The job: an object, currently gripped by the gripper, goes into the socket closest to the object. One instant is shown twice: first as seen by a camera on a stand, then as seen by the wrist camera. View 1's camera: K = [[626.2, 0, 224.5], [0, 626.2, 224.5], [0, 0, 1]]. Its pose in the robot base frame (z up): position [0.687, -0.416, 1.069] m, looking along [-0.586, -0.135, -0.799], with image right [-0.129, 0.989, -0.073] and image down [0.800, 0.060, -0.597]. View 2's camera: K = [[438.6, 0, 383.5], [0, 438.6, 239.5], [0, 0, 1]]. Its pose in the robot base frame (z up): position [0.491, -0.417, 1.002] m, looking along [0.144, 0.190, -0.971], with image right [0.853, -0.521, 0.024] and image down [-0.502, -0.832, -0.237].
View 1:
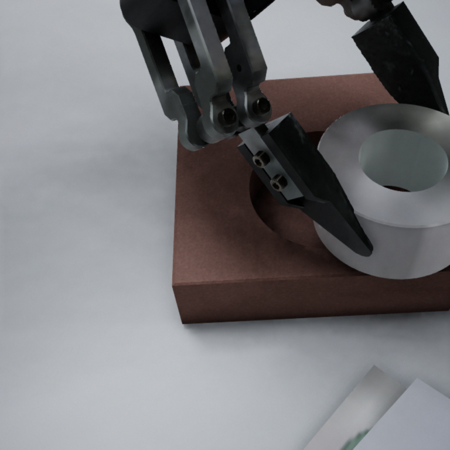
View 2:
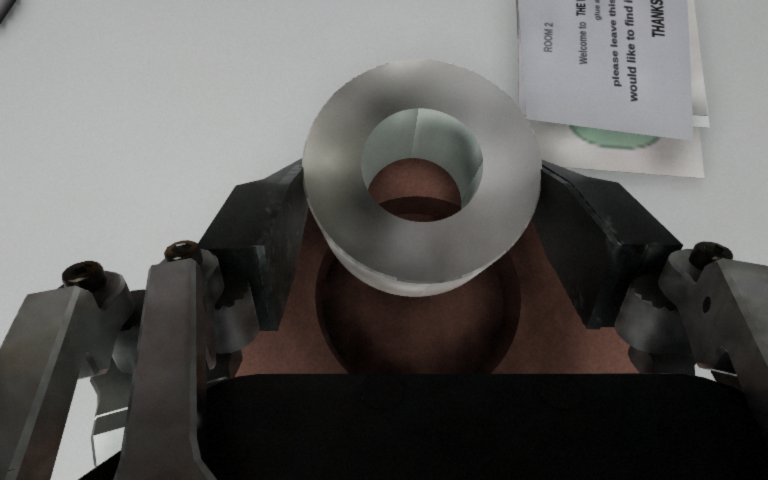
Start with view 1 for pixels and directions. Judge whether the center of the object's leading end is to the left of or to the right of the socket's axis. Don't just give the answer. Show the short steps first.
Leading end at (390, 214), socket at (325, 185)
Gap along the axis ≈ 0.9 mm
Pushed straight in, it lands at (390, 216)
Its miss has a component of 68.1 px to the right
Scale that way ≈ 2.45 px/mm
Offset = 68.1 / 2.45 = 27.8 mm
=> right
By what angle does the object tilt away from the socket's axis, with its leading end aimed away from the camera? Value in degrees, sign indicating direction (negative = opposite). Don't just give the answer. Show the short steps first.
If it were straight, the object would be seen about 39° from end-on
It's seen about 40° from end-on
Its back end leans 40 - 39 = 1° further from the camera, so its leading end points nearer to the camera
=> -1
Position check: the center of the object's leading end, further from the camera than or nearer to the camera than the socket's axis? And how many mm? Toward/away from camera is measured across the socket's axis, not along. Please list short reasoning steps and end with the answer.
Leading end at (390, 214), socket at (325, 185)
Gap along the axis ≈ 0.9 mm
Pushed straight in, it lands at (390, 216)
Its miss has a component of 21.7 px nearer to the camera
Scale that way ≈ 1.86 px/mm
Offset = 21.7 / 1.86 = 11.7 mm
=> nearer, 11.7 mm
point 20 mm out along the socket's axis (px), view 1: (328, 153)
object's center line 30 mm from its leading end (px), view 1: (401, 163)
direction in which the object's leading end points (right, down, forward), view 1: [0.07, 0.61, 0.79]
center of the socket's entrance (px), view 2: (418, 293)
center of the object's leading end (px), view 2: (413, 202)
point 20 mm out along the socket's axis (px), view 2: (425, 284)
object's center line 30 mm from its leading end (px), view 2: (421, 167)
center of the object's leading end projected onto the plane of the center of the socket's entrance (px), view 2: (413, 203)
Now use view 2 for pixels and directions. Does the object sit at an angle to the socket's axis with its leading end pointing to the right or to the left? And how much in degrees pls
right, 1°
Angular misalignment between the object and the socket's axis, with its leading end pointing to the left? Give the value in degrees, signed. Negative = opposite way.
-1
